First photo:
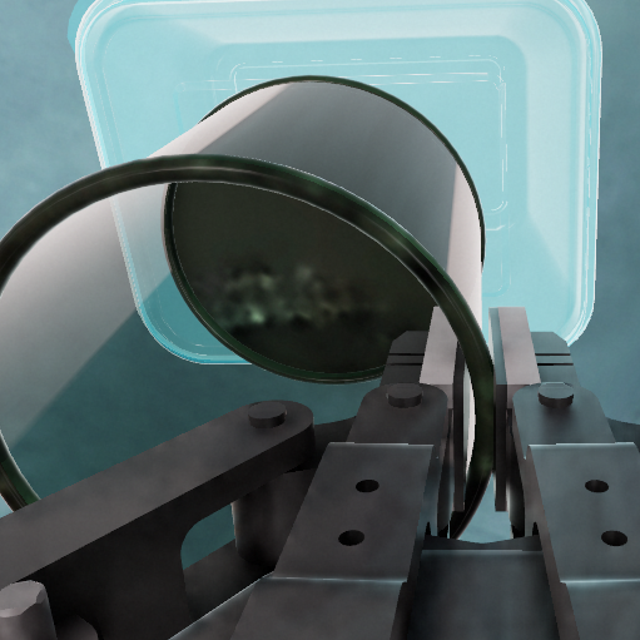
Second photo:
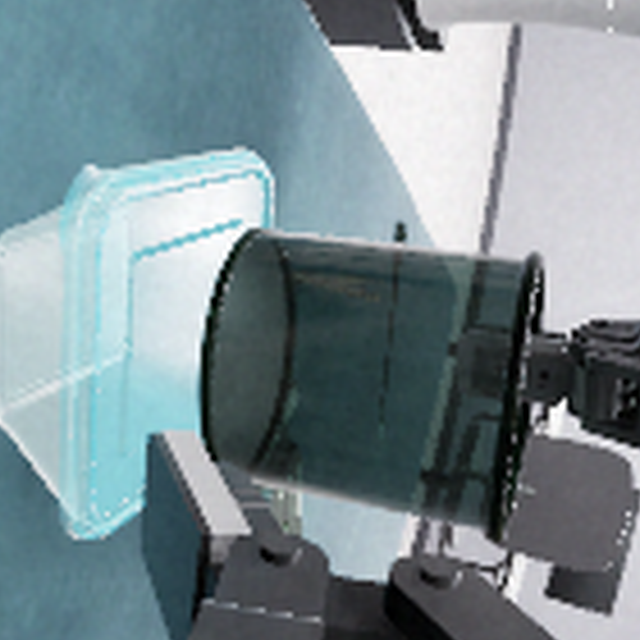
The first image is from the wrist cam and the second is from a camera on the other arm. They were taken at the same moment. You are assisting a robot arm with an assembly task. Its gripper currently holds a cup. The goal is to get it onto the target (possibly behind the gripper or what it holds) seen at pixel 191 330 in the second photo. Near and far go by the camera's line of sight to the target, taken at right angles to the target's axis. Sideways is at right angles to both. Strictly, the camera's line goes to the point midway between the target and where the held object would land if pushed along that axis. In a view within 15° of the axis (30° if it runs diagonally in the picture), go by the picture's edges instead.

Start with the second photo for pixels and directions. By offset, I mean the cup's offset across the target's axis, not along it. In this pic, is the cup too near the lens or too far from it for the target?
Too near

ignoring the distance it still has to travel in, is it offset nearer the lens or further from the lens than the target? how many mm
nearer the lens, 1.0 mm

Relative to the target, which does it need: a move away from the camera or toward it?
away

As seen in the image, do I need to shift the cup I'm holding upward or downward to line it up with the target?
upward

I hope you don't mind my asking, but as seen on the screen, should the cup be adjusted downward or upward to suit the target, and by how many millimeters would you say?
Upward, 4.4 mm

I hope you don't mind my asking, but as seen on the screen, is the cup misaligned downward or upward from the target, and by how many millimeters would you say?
Downward, 4.4 mm

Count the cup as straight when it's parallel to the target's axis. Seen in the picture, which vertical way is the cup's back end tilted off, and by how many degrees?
Up, 4°
